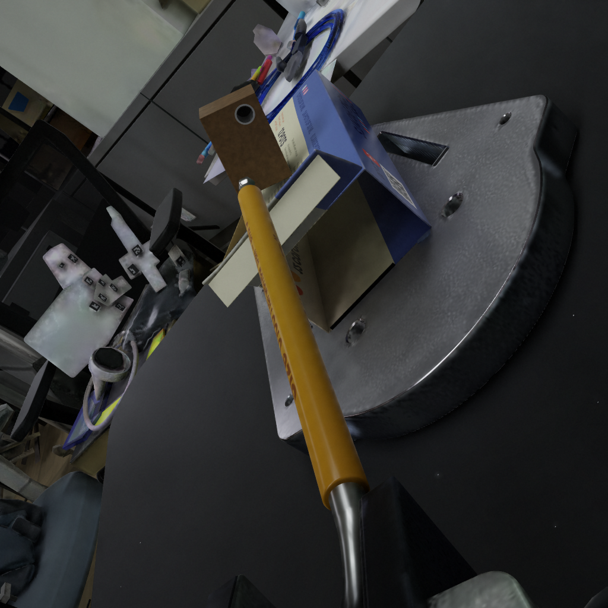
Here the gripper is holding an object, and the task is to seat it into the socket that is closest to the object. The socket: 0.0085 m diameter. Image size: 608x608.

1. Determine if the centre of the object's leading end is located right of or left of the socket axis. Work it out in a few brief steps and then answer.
Leading end at [245, 183], socket at [244, 114]
Gap along the axis ≈ 143.2 mm
Pushed straight in, it lands at [226, 102]
Its miss has a component of 18.1 px left
Scale that way ≈ 1.99 px/mm
Offset = 18.1 / 1.99 = 9.1 mm
Answer: Left

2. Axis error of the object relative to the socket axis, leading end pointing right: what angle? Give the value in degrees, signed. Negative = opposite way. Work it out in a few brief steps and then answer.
Leading end at [245, 183]
50 mm back along its center line: [266, 248]
If it were straight, that would be at [258, 237]
The difference has a component of 7.6 px right
At about 3.8 px/mm, that's 7.6 / 3.8 = 2.0 mm
Its back end leans asin(2.0 / 50) = 2° that way, so its leading end points left
Answer: -2

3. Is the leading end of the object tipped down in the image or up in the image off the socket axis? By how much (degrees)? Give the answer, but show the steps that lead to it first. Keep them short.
Leading end at [245, 183]
50 mm back along its center line: [266, 248]
If it were straight, that would be at [258, 237]
The difference has a component of 11.3 px down in the image
At about 3.57 px/mm, that's 11.3 / 3.57 = 3.2 mm
Its back end leans asin(3.2 / 50) = 4° that way, so its leading end points up in the image
Answer: Up, 4°

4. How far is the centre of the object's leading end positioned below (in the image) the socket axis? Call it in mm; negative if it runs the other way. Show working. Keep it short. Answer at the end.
Leading end at [245, 183], socket at [244, 114]
Gap along the axis ≈ 143.2 mm
Pushed straight in, it lands at [226, 102]
Its miss has a component of 12.5 px up in the image
Scale that way ≈ 2.02 px/mm
Offset = 12.5 / 2.02 = 6.2 mm
Answer: -6.2
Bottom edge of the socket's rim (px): [245, 122]
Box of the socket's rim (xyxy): [236, 105, 253, 122]
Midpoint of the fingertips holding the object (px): [341, 579]
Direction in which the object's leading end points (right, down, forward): [-0.18, -0.49, 0.85]
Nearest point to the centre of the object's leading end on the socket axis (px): [274, 200]
